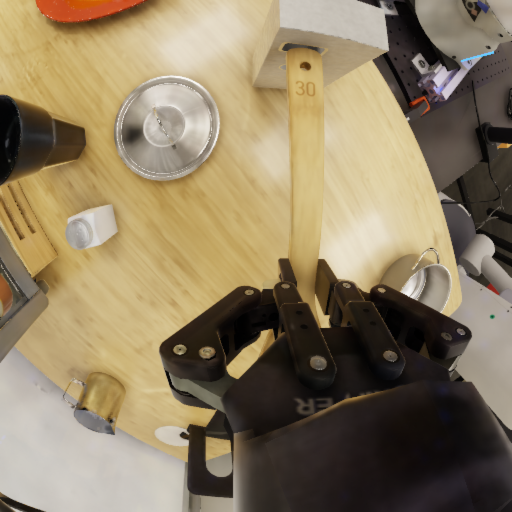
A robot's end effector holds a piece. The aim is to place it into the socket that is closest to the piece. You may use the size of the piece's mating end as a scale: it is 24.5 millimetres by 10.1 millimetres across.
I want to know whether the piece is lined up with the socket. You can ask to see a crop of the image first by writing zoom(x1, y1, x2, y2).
zoom(240, 20, 370, 150)
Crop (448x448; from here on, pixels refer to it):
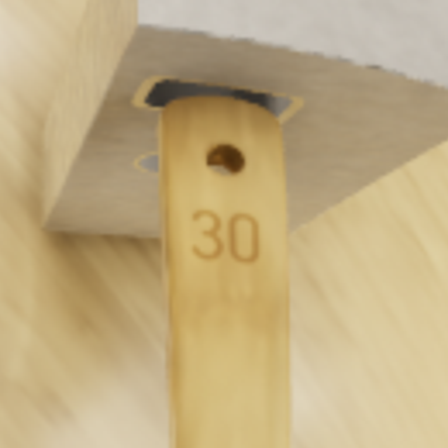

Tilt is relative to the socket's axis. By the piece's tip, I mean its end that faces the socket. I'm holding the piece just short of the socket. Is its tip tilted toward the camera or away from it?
Away from the camera.

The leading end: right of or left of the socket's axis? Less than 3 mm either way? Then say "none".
none

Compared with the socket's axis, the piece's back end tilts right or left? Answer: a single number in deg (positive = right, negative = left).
1.1

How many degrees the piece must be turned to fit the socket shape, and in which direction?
6.7° clockwise

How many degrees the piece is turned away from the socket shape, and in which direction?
6.7° counterclockwise

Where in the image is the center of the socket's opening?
[218, 100]

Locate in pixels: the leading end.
[217, 103]

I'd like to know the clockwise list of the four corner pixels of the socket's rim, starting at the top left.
[157, 78], [296, 99], [272, 122], [141, 105]

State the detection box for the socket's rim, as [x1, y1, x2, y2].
[141, 78, 296, 122]

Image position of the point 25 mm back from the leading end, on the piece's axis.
[222, 203]

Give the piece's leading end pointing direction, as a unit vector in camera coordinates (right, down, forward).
[0.01, -0.98, -0.22]

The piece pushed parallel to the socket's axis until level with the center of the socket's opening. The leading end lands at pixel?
[217, 93]
